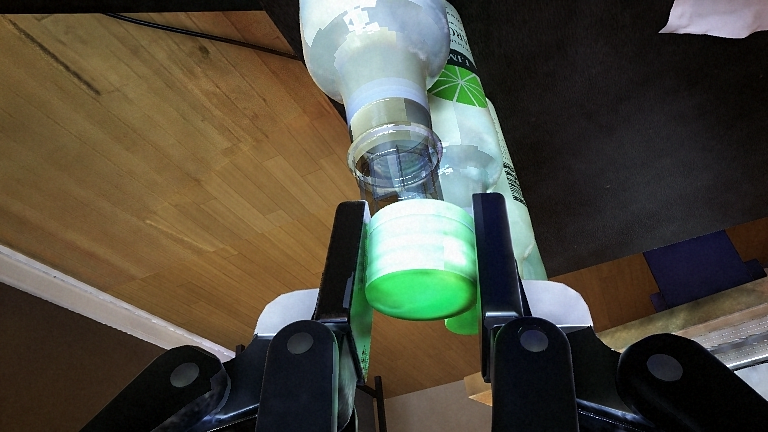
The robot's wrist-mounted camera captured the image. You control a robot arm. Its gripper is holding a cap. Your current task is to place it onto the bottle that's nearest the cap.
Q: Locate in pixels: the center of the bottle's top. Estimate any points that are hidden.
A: (404, 212)

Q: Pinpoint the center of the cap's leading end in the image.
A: (421, 230)

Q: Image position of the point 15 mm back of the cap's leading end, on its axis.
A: (422, 287)

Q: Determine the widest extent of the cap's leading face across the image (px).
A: 109 px

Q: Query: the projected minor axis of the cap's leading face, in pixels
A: 60 px

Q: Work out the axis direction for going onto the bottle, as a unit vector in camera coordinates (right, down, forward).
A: [-0.11, -0.81, 0.57]

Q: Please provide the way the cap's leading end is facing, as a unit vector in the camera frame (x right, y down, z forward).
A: [0.03, -0.82, 0.57]

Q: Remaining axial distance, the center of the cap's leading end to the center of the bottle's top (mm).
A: 7.4 mm

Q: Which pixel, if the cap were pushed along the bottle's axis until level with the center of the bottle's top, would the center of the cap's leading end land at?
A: (416, 205)

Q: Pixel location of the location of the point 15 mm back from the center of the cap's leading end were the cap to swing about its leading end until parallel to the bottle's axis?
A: (431, 286)

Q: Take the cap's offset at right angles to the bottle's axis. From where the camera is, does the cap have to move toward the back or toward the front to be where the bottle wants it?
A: back

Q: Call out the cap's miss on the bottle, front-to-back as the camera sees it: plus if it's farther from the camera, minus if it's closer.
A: -2.2 mm

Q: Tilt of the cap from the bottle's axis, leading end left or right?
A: Right

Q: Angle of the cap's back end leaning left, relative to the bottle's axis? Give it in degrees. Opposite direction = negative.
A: 8

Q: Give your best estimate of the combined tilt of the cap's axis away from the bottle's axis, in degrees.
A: 8°
